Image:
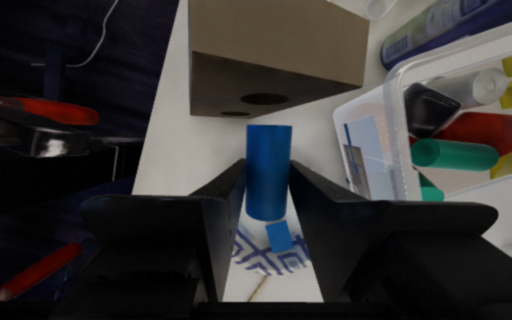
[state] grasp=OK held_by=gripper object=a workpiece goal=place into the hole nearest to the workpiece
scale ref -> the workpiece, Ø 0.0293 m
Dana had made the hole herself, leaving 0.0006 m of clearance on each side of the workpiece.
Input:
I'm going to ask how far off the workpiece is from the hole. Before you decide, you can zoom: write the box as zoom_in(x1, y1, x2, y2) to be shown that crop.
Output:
zoom_in(150, 30, 360, 240)
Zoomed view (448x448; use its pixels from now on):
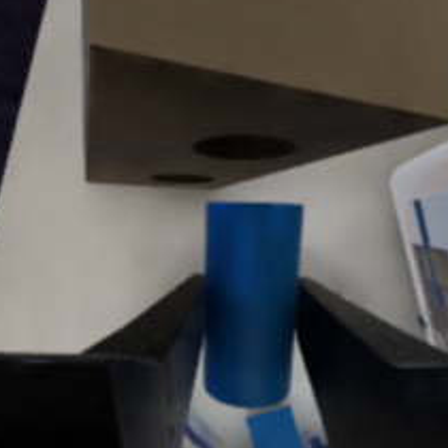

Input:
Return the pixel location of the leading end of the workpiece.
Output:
(254, 203)

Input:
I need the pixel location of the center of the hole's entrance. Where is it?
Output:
(244, 149)

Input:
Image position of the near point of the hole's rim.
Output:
(243, 135)

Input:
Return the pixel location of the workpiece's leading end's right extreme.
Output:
(303, 204)

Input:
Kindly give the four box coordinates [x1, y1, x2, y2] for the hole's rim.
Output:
[191, 135, 296, 160]

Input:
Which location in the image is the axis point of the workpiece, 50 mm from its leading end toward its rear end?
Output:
(247, 357)

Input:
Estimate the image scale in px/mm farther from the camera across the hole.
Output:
0.8

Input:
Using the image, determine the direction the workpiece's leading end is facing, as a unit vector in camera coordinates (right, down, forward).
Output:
[0.03, -0.98, -0.21]

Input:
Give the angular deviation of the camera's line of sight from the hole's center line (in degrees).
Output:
77 degrees

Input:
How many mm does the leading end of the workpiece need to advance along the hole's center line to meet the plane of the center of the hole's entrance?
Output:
15.3 mm

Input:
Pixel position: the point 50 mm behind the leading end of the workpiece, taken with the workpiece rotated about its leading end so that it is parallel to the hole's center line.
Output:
(250, 361)

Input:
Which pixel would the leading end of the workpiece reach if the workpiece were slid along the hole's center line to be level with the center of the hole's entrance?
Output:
(255, 149)

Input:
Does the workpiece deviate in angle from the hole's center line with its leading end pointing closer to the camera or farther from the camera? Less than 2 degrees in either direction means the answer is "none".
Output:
closer

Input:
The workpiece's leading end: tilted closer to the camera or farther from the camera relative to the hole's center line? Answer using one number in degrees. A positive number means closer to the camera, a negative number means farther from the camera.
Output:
4

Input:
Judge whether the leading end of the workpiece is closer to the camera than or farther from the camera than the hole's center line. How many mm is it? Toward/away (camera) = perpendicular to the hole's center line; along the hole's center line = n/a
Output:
Unclear from this view: somewhere between 2.0 mm closer and 9.0 mm farther. A closer look or another angle would help.

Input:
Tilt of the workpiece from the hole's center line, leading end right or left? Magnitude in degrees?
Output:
right, 1 degree
